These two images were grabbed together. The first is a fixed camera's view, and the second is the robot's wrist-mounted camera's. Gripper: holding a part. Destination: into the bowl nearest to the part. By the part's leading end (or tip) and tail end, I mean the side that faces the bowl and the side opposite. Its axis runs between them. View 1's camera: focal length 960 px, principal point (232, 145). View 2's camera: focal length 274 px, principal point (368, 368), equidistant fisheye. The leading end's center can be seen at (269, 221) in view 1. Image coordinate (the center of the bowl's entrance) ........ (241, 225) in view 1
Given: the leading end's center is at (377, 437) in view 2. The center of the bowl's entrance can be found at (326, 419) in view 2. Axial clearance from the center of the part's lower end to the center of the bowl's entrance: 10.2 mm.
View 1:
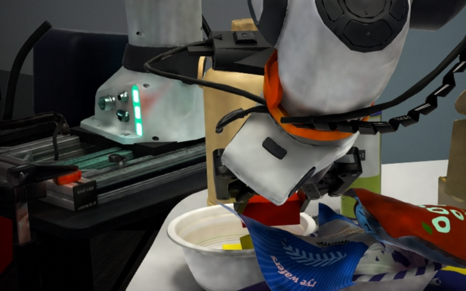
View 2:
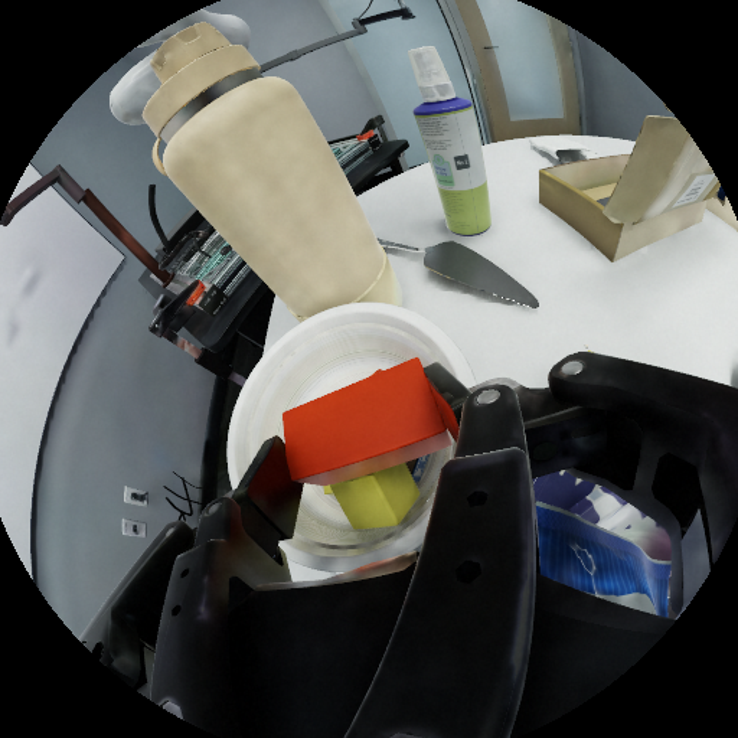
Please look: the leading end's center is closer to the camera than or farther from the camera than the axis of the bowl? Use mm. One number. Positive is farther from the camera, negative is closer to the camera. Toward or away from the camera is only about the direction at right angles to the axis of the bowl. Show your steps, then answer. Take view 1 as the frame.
View 1: leading end at (269, 221), bowl at (241, 225)
View 2: leading end at (377, 437), bowl at (326, 419)
Let g be the gap along the axis, d the offset away from view 1's camera, and s the offset to the right in view 1
s ≈ 29.5 mm
In view 1 it looks 3.1 mm out along the axis: 0.94 g + 0.33 d - 0.01 s = 3.1
In view 2 it looks -4.3 mm across the axis (down is positive): -0.76 d - 0.64 s = -4.3
Solving: g = 10.3 mm, d = -19.2 mm
Answer: -19.2
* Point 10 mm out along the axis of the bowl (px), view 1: (241, 216)
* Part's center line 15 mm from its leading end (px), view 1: (269, 207)
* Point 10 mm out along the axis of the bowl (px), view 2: (316, 413)
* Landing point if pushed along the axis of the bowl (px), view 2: (384, 442)
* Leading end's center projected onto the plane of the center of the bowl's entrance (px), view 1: (270, 231)

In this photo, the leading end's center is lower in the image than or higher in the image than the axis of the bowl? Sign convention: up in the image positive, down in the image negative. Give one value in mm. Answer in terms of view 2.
-14.9
